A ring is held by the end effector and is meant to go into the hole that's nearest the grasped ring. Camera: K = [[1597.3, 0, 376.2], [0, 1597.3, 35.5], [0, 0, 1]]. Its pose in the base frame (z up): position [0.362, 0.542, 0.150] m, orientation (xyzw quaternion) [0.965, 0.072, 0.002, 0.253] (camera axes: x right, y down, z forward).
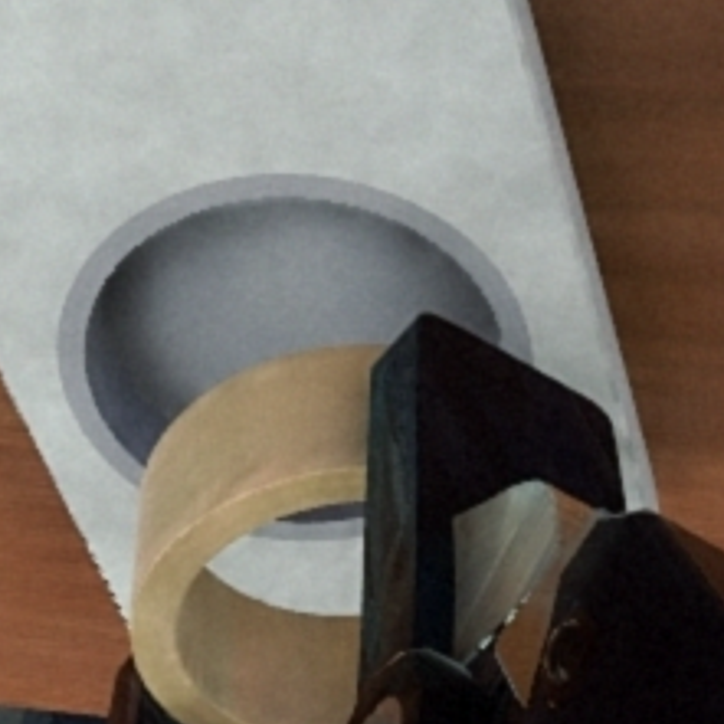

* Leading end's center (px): (352, 498)

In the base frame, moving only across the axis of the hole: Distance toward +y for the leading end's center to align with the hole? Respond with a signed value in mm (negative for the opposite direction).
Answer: -1.5

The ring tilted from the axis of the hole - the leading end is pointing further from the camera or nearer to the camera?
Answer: Nearer
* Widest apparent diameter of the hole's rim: 422 px
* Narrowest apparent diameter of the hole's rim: 322 px

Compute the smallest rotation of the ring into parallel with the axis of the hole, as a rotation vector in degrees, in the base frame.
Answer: [-2, -6, 0]
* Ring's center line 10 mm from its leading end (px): (359, 583)
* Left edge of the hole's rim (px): (83, 352)
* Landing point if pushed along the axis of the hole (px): (360, 368)

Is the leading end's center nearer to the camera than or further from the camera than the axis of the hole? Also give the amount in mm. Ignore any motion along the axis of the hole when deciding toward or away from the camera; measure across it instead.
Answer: Nearer, 1.1 mm
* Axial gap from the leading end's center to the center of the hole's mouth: 18.6 mm
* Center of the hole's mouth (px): (294, 370)
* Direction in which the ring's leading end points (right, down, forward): [-0.07, -0.52, 0.85]
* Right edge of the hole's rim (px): (504, 388)
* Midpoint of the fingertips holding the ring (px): (357, 527)

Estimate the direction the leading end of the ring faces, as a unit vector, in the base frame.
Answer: [-0.11, 0.03, -0.99]
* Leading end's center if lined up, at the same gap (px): (279, 500)

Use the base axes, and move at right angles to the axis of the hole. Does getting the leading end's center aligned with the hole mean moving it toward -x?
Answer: Yes

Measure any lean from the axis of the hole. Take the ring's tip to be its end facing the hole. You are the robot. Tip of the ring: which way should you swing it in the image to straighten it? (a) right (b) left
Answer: a

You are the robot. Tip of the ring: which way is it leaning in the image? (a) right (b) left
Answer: b
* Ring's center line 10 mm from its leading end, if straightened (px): (347, 580)

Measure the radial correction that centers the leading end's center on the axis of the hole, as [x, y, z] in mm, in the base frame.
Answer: [-6.9, -1.5, 0.0]
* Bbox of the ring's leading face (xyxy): [139, 340, 562, 636]
